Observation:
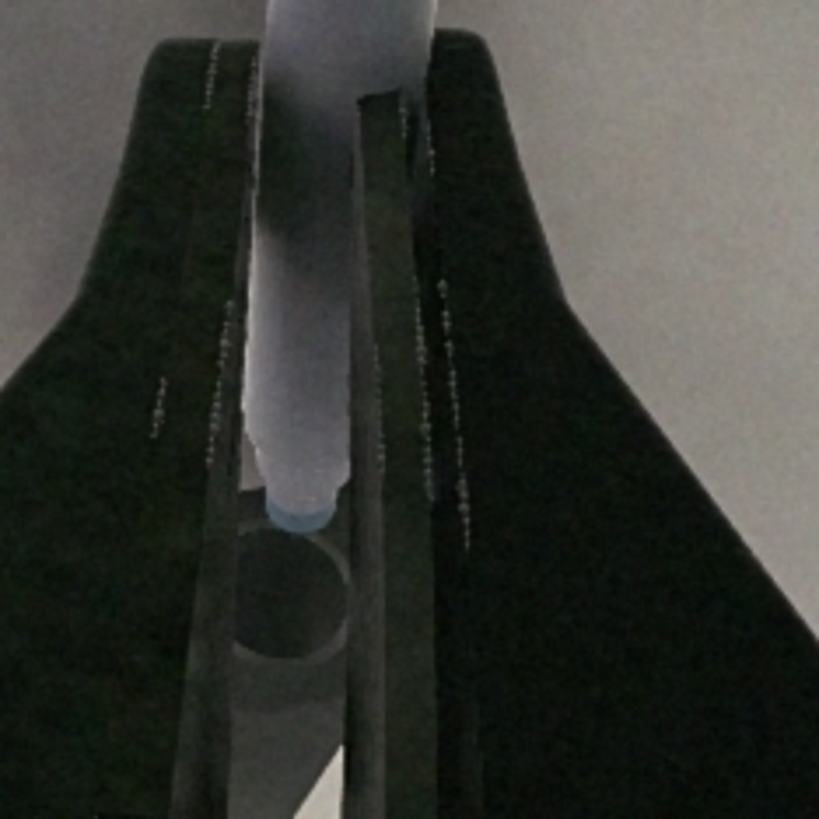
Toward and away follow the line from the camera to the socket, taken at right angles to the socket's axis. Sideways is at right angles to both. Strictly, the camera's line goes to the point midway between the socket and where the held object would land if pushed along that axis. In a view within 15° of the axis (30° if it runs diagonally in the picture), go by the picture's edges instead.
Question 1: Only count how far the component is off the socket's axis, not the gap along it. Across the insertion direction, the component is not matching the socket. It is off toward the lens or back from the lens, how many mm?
Back from the lens, 3.5 mm.

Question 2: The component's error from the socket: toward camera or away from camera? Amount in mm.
Away from camera, 3.5 mm.

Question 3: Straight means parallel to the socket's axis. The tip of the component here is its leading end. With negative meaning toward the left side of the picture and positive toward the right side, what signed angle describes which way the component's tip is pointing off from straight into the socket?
+10°

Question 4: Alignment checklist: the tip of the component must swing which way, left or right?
left

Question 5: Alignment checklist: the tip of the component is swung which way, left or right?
right
